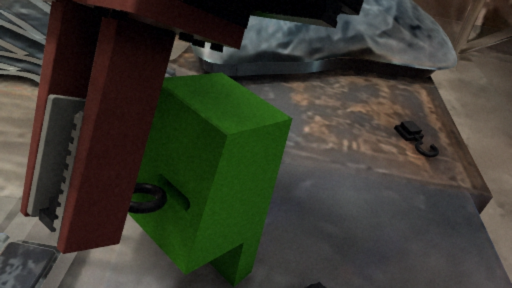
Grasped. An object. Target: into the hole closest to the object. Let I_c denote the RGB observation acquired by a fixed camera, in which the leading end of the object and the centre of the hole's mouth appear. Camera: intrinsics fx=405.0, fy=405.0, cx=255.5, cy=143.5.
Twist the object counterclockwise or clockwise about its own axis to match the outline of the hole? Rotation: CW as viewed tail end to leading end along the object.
clockwise
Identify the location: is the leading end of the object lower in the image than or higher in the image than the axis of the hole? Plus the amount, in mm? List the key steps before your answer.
Leading end at (162, 191), hole at (173, 192)
Gap along the axis ≈ 2.6 mm
Pushed straight in, it lands at (167, 189)
Its miss has a component of 4.3 px up in the image
Scale that way ≈ 2.51 px/mm
Offset = 4.3 / 2.51 = 1.7 mm
=> higher, 1.7 mm
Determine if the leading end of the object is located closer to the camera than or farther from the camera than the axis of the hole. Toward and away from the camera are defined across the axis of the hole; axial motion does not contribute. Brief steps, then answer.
Leading end at (162, 191), hole at (173, 192)
Gap along the axis ≈ 2.6 mm
Pushed straight in, it lands at (167, 189)
Its miss has a component of 4.0 px farther from the camera
Scale that way ≈ 1.47 px/mm
Offset = 4.0 / 1.47 = 2.7 mm
=> farther
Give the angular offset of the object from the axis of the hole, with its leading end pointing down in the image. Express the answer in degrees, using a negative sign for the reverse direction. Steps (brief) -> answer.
Leading end at (162, 191)
30 mm back along its center line: (90, 212)
If it were straight, that would be at (91, 215)
The difference has a component of 3.5 px up in the image
At about 2.93 px/mm, that's 3.5 / 2.93 = 1.2 mm
Its tail end leans asin(1.2 / 30) = 2° that way, so its leading end points down in the image
=> +2
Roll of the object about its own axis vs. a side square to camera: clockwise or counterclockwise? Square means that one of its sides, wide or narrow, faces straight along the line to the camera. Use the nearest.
clockwise
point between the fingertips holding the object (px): (69, 225)
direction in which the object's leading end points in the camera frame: [0.65, -0.15, 0.75]
